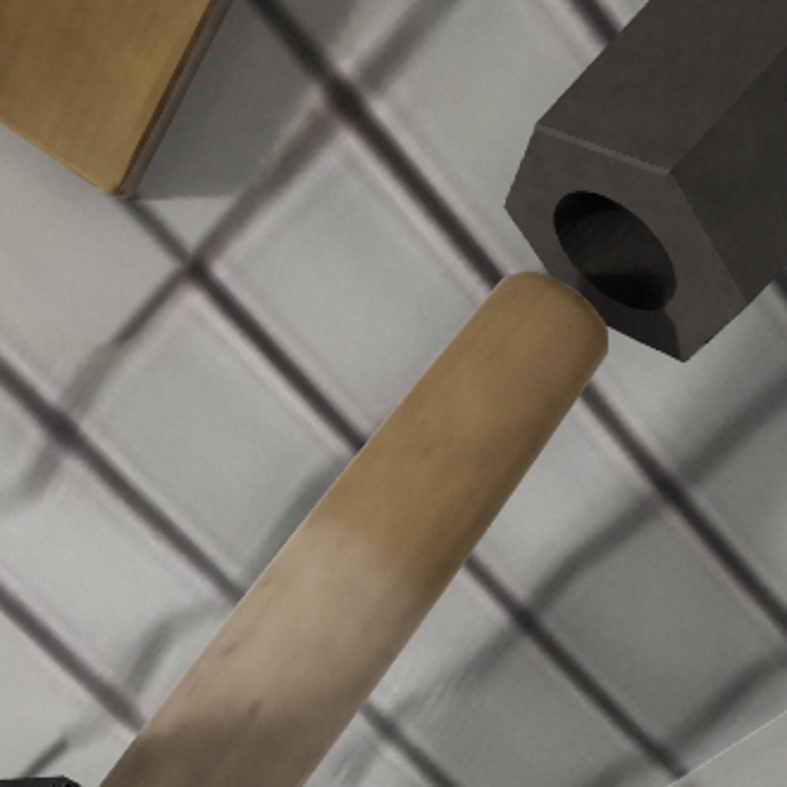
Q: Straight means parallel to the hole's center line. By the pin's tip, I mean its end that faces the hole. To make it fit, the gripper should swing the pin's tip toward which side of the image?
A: Right
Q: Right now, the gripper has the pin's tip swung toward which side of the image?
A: Left
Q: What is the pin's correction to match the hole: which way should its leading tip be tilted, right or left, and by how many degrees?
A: Right, 6 degrees
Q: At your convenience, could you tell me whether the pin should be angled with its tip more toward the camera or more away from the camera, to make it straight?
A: Away
